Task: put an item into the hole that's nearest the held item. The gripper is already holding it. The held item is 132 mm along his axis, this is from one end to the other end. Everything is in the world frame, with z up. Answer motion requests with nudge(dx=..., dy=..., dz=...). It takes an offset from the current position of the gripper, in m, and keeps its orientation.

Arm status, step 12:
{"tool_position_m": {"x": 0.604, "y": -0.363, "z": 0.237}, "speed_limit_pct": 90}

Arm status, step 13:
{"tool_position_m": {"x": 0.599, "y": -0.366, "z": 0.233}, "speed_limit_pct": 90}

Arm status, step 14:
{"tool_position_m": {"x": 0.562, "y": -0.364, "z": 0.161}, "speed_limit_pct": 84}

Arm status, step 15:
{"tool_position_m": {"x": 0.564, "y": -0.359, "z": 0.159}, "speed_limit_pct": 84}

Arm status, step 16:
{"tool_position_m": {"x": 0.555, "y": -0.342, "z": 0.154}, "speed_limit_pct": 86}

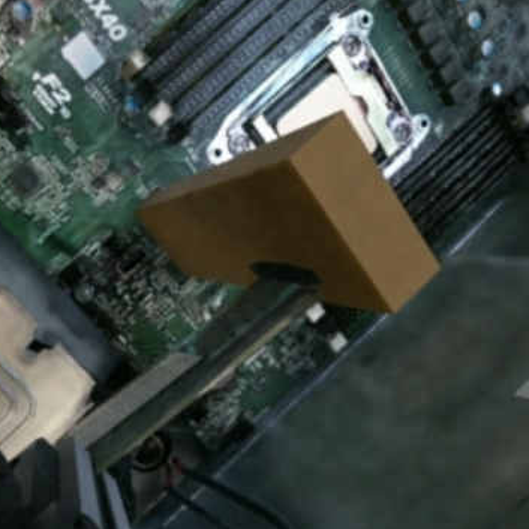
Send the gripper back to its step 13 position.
nudge(dx=0.044, dy=-0.024, dz=0.079)
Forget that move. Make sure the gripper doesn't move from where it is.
nudge(dx=0.000, dy=0.000, dz=0.000)
